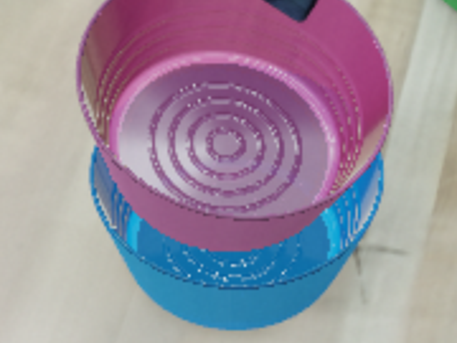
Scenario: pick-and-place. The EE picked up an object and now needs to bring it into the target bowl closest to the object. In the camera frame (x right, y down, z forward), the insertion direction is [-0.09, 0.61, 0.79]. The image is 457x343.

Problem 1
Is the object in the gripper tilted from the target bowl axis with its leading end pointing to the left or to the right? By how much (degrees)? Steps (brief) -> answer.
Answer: Leading end at x=224, y=149
50 mm back along its center line: x=239, y=79
If it were straight, that would be at x=225, y=63
The difference has a component of 14.2 px to the right
At about 2.68 px/mm, that's 14.2 / 2.68 = 5.3 mm
Its rear end leans asin(5.3 / 50) = 6° that way, so its leading end points to the left
Answer: left, 6°
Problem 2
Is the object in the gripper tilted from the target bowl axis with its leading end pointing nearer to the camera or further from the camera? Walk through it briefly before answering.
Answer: If it were straight, the object would be seen about 41° from end-on
It's seen about 33° from end-on
Its rear end leans 41 - 33 = 8° nearer to the camera, so its leading end points further from the camera
Answer: further
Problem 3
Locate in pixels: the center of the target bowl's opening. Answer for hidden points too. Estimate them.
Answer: x=237, y=169
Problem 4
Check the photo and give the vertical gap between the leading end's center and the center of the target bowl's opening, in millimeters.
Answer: 12.3 mm
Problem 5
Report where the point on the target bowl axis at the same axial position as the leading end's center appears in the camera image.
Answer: x=238, y=149
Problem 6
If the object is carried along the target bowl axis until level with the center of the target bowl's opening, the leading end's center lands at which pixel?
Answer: x=223, y=169
